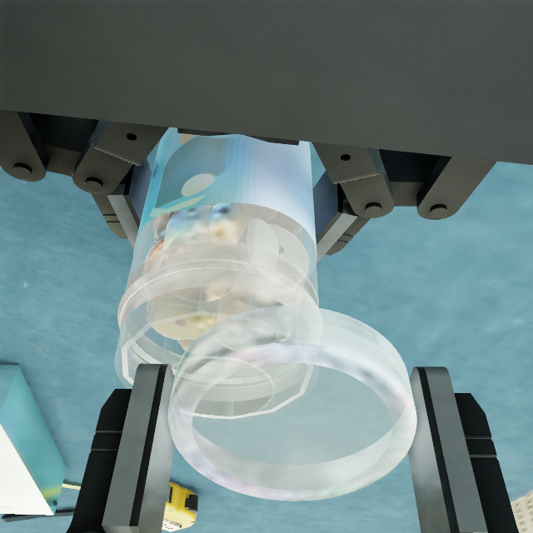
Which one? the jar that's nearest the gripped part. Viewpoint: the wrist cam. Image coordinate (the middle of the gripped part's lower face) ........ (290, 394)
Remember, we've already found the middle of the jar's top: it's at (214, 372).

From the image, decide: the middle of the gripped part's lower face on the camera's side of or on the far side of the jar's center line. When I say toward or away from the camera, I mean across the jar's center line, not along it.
camera's side

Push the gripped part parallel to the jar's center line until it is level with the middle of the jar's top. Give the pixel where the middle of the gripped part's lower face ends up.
(290, 363)

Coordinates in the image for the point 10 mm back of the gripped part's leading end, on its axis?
(290, 429)

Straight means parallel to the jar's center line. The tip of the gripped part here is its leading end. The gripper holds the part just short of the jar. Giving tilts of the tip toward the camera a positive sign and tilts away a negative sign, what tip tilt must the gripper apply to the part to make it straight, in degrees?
+10°

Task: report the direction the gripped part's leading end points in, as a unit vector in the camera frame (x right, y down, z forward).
[0.04, -0.59, 0.81]

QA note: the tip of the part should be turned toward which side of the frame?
Left
